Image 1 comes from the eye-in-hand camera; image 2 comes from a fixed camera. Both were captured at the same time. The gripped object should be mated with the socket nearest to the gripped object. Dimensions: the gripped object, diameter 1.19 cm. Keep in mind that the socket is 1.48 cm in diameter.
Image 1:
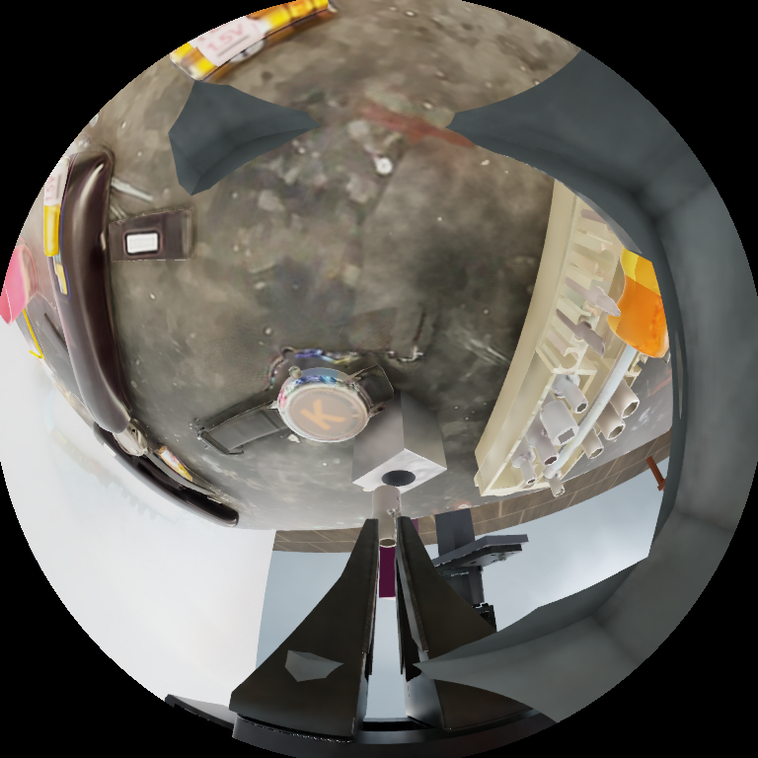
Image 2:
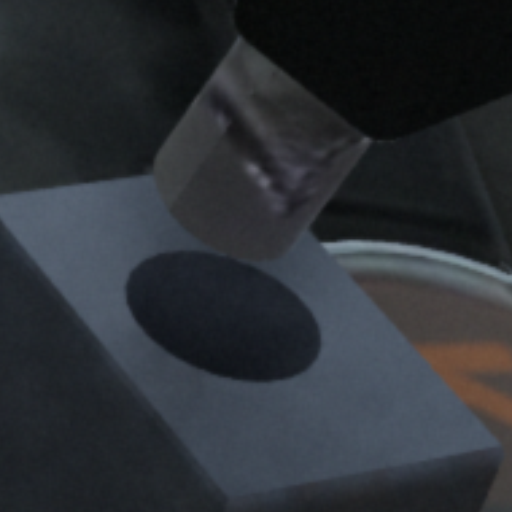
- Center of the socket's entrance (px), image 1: [398, 478]
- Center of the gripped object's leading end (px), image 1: [386, 493]
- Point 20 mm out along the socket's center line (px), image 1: [400, 521]
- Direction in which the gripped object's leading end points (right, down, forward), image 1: [0.01, -0.44, 0.90]
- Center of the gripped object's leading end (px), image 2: [221, 204]
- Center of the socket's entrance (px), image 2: [223, 315]
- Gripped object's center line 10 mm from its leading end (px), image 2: [290, 110]
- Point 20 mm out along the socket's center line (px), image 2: [307, 94]
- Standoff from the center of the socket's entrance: 5.4 mm
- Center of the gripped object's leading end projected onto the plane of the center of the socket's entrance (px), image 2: [200, 262]
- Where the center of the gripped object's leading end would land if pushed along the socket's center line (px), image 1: [386, 482]
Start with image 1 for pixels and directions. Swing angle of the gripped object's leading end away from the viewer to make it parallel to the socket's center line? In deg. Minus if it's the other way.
-13
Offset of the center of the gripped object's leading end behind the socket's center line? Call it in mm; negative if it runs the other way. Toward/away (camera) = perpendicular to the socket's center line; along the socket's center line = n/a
+3.1
